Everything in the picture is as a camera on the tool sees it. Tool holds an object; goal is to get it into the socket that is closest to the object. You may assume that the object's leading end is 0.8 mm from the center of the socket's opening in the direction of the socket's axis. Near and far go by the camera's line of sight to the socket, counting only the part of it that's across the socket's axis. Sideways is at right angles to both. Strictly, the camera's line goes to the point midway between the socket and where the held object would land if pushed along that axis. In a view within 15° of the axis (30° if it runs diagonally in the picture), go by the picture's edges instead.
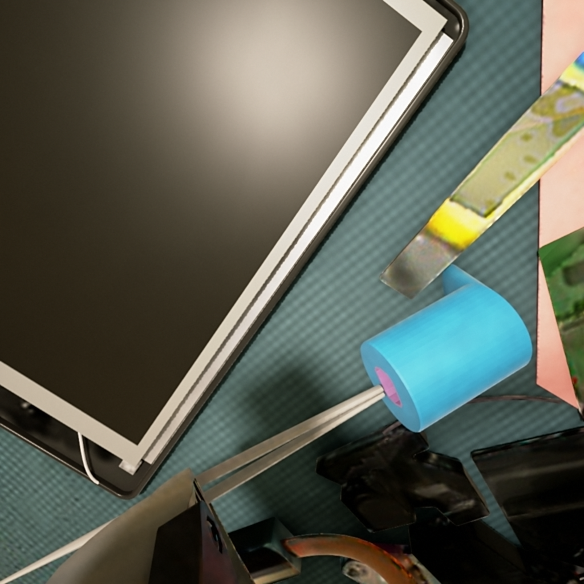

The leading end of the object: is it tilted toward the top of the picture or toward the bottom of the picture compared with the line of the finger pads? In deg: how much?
2 degrees down
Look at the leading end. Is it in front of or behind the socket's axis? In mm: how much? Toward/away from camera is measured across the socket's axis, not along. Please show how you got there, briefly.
Leading end at (382, 390), socket at (388, 386)
Gap along the axis ≈ 0.8 mm
Pushed straight in, it lands at (384, 388)
Its miss has a component of 4.4 px away from the viewer
Scale that way ≈ 0.91 px/mm
Offset = 4.4 / 0.91 = 4.8 mm
Final answer: 4.8 mm behind
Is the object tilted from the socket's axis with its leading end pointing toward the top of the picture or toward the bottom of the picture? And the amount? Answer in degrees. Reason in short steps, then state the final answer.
Leading end at (382, 390)
50 mm back along its center line: (226, 476)
If it were straight, that would be at (228, 480)
The difference has a component of 4.6 px toward the top of the picture
At about 3.87 px/mm, that's 4.6 / 3.87 = 1.2 mm
Its rear end leans asin(1.2 / 50) = 1° that way, so its leading end points toward the bottom of the picture
Final answer: 1 degree down
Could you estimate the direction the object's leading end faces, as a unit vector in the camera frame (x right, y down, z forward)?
[0.89, -0.43, 0.18]
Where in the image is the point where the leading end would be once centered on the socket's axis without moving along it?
(385, 388)
